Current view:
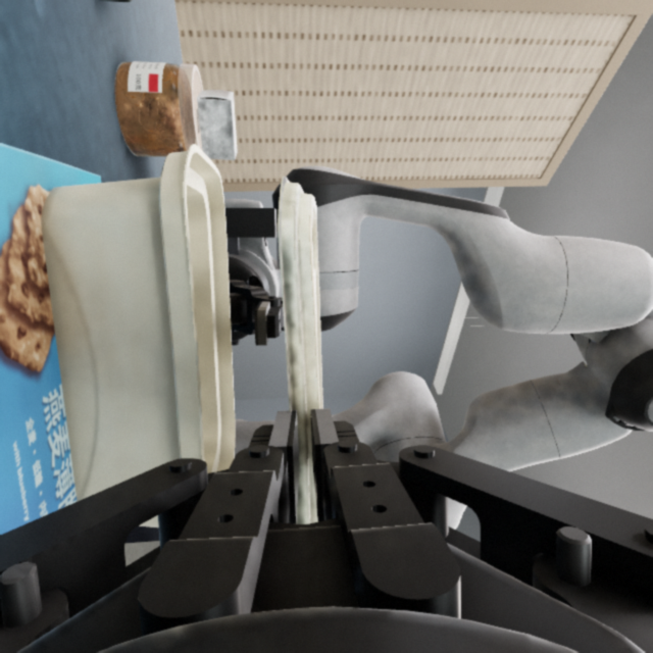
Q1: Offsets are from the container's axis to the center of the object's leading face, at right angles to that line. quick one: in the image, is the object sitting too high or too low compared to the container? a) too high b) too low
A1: b
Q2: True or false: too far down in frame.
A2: True
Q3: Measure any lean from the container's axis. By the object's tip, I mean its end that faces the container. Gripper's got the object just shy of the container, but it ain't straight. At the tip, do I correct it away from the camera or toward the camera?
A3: Toward
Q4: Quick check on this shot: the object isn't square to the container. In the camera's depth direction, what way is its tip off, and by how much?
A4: Away from the camera, 6°
